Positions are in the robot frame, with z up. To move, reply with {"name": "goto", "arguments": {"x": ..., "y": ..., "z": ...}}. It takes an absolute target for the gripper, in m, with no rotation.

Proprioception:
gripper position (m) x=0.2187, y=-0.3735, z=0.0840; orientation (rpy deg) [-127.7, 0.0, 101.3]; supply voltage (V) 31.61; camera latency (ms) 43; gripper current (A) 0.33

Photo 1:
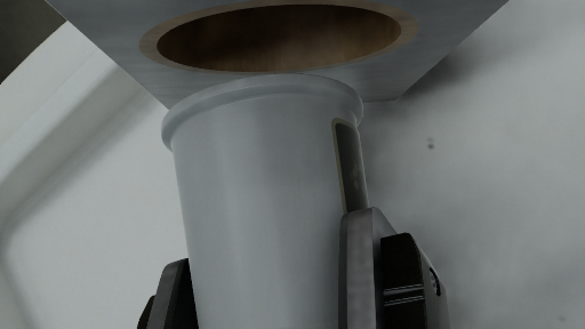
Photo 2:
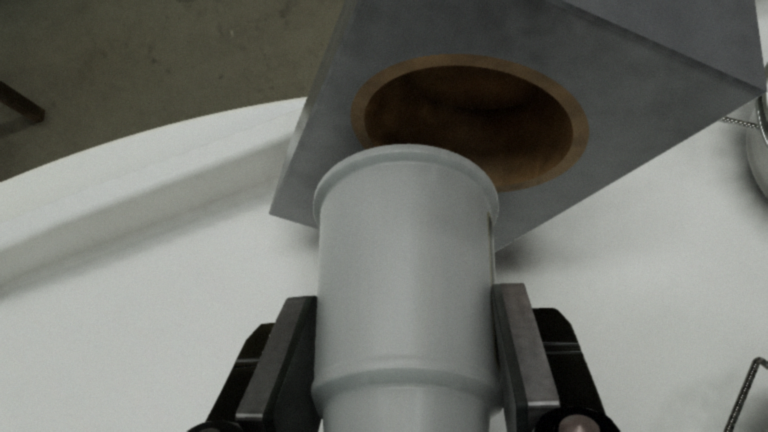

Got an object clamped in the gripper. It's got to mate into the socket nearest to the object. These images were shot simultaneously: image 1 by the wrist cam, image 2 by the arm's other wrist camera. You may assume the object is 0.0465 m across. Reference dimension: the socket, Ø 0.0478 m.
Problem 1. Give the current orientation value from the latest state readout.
[-127.7, 0.0, 101.3]
